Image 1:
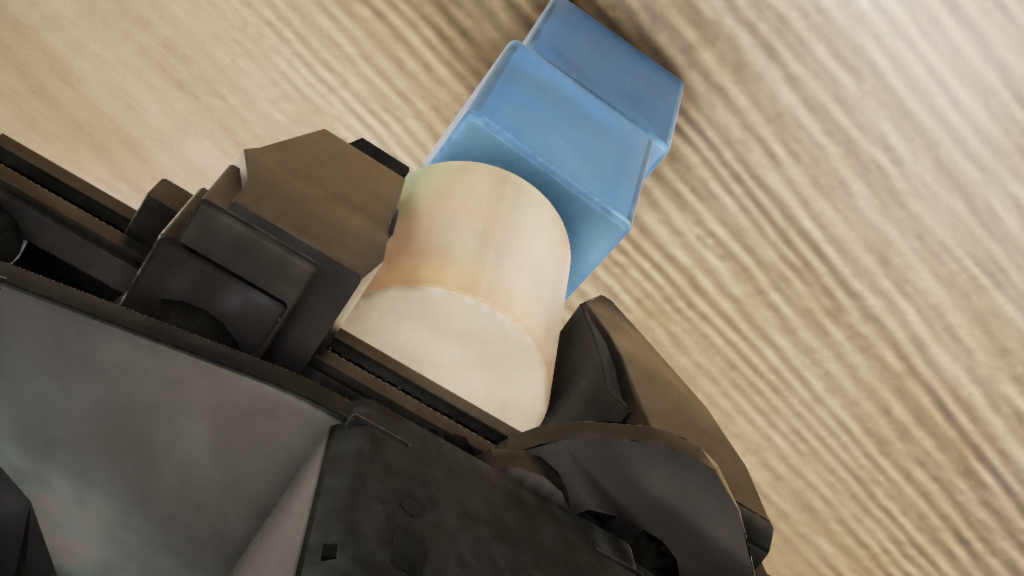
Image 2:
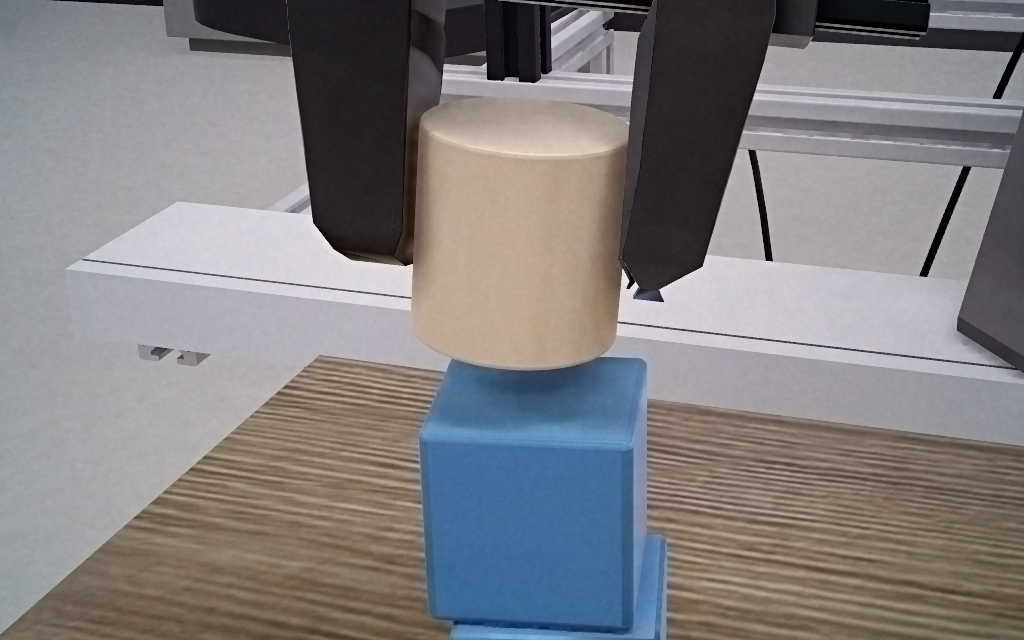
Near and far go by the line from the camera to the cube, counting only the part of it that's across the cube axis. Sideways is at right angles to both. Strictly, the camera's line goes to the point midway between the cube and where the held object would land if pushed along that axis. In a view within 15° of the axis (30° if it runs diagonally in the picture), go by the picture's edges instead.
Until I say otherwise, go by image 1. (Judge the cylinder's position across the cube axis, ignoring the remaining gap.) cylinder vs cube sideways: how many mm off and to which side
3 mm, left
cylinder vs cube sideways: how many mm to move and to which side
3 mm, right
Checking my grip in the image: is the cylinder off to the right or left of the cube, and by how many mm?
Left, 3 mm
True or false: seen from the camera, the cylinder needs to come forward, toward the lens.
False
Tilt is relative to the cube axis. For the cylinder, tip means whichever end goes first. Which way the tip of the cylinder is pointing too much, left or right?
It points too much to the left.
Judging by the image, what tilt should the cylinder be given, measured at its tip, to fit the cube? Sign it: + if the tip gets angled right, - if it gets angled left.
5.4°
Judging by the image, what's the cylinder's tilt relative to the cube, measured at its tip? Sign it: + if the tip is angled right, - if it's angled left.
-5.4°
